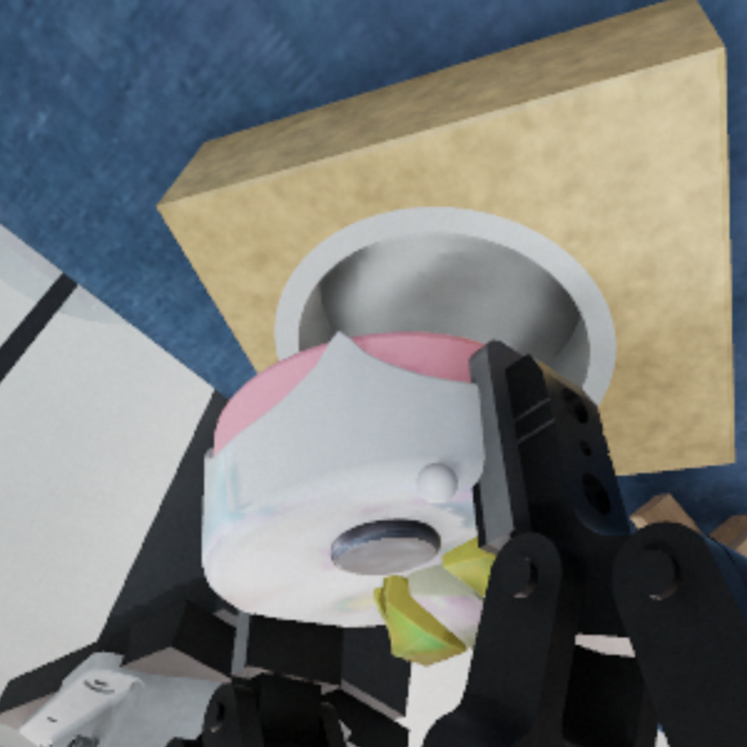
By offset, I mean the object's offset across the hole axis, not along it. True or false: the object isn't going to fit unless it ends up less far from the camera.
False
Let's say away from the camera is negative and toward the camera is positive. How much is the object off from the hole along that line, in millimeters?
+6.8 mm
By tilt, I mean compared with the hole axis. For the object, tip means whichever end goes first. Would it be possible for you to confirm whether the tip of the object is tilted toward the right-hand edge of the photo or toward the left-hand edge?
It is tilted toward the left-hand edge.
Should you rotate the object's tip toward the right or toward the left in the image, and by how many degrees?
Toward the right, 16°
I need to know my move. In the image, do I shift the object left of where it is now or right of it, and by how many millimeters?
Right of it, 10.2 mm
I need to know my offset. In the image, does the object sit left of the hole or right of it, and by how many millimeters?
Left of it, 10.2 mm
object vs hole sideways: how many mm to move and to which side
10.2 mm, right
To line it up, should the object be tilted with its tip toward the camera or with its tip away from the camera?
Tilt it 11° with its tip away from the camera.
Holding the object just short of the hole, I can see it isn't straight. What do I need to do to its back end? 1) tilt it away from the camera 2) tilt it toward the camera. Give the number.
2
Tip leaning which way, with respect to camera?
Toward the camera.
